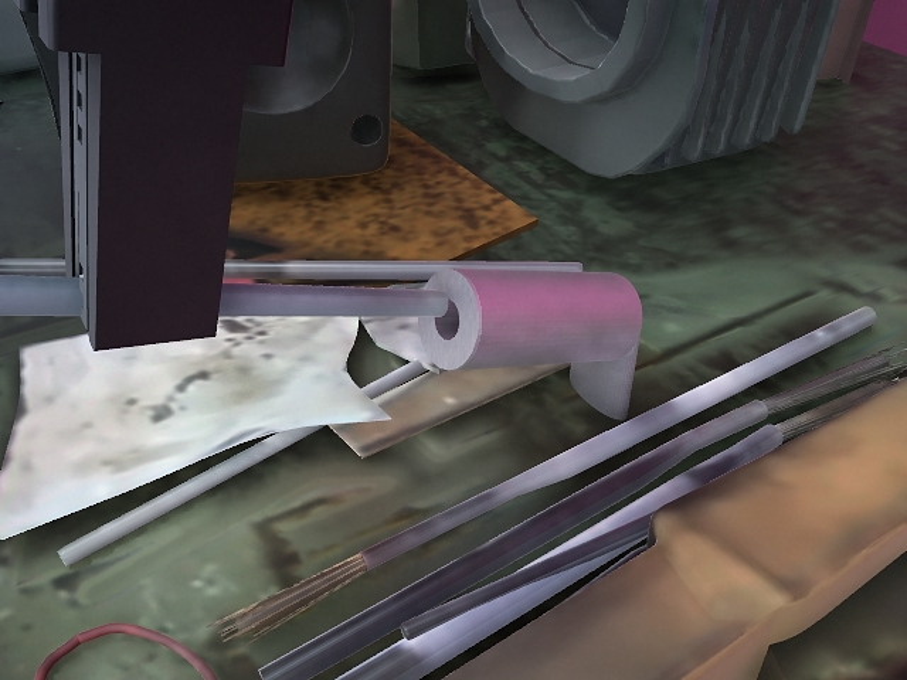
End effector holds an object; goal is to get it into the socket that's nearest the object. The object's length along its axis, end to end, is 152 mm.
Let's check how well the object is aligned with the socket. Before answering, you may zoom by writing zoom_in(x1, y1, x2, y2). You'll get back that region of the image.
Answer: zoom_in(310, 190, 510, 390)
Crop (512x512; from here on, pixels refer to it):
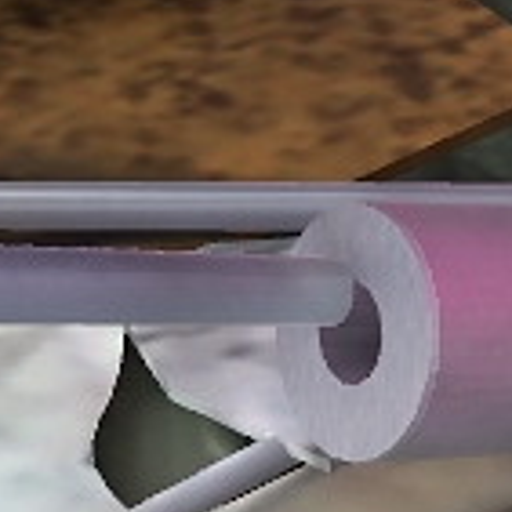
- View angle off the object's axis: 53.0°
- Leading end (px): (332, 291)
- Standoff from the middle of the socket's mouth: 0.8 mm
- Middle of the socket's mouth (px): (349, 332)
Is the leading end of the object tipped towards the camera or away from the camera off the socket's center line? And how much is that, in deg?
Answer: Away, 0.5°
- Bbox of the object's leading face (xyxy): [312, 256, 353, 325]
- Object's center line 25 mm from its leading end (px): (6, 288)
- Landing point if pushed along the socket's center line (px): (342, 291)
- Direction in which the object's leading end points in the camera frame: [0.79, -0.02, 0.61]
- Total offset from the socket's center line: 3.0 mm
